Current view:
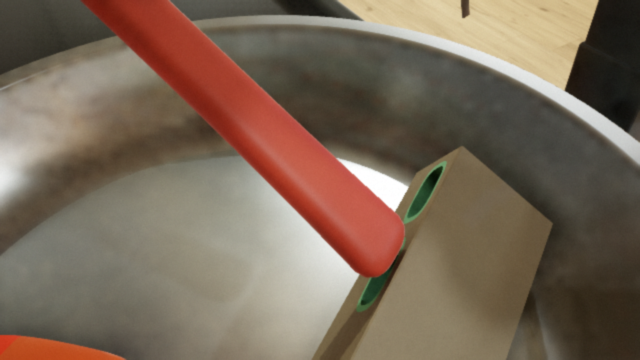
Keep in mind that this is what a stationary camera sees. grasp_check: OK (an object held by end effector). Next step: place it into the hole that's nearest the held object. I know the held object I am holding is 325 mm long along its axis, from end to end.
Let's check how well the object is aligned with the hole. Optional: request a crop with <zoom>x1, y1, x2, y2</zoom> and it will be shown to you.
<zoom>210, 0, 540, 330</zoom>
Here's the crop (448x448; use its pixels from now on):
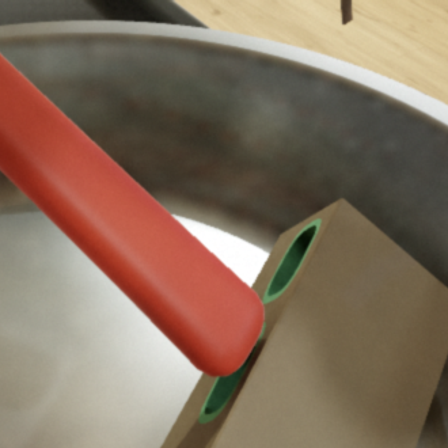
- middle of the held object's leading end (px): (247, 349)
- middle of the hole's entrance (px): (232, 370)
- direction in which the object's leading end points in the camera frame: [0.71, 0.68, 0.18]
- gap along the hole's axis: 2 mm
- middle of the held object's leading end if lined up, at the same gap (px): (224, 364)
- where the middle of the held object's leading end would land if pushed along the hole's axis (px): (255, 355)
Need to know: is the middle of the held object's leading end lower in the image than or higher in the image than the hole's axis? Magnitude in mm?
higher, 5 mm
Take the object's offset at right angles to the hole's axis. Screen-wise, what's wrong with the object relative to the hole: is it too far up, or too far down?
It's too far up on the screen.
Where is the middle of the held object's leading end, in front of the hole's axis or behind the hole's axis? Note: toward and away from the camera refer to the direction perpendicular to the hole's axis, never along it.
in front
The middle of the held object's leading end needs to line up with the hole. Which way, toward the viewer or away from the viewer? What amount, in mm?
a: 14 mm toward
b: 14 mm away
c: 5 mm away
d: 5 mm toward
c
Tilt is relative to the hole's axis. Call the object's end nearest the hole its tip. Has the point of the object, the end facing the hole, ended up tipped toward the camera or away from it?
Away from it
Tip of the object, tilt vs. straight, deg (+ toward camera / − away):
-4°
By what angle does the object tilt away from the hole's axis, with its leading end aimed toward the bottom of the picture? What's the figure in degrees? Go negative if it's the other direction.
5
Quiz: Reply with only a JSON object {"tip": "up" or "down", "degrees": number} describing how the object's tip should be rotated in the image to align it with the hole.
{"tip": "up", "degrees": 5}
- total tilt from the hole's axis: 6°
